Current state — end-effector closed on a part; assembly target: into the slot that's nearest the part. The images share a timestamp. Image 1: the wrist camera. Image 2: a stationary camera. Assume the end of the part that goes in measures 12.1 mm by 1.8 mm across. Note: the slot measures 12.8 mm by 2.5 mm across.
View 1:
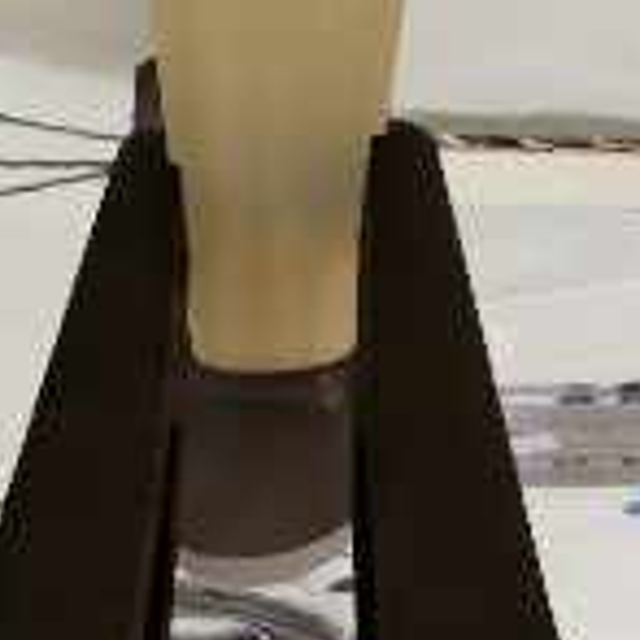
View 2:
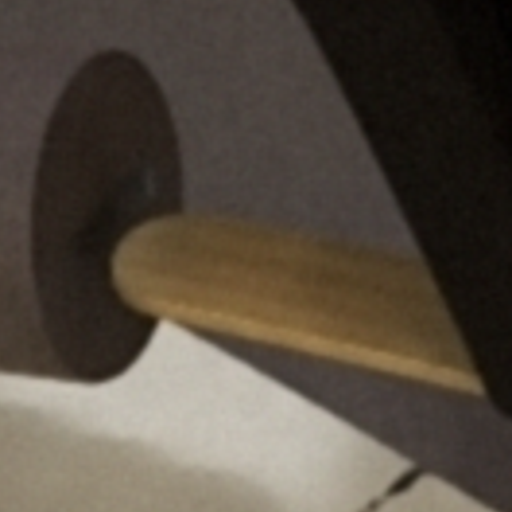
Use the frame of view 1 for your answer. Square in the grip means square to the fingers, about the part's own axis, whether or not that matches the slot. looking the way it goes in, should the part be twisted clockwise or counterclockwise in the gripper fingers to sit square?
clockwise
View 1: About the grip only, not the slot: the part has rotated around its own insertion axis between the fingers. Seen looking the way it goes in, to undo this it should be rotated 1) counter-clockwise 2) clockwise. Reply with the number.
2
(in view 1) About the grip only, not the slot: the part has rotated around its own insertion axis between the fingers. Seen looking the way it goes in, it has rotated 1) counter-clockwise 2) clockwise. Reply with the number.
1
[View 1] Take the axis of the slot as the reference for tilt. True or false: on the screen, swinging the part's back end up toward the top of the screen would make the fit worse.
True
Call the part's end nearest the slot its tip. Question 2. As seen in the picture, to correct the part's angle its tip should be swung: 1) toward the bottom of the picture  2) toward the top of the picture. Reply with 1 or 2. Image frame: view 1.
2
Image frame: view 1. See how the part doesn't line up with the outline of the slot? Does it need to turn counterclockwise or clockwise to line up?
clockwise
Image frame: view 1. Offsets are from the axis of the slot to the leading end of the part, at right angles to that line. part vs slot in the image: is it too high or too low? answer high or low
high
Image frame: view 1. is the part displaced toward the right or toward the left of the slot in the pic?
toward the right
